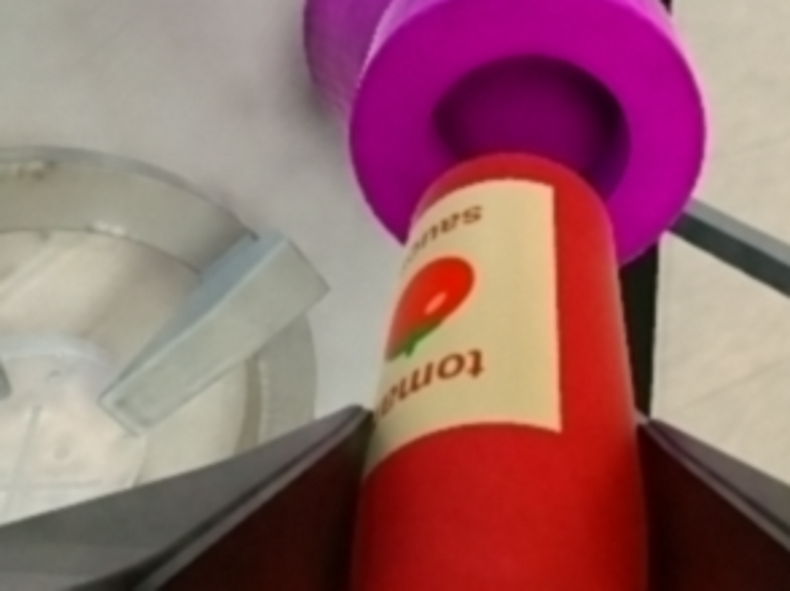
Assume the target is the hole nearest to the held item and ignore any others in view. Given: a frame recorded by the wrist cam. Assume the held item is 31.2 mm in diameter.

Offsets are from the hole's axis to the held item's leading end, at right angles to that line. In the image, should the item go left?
No
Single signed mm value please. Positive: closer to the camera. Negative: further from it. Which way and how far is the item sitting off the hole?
-1.5
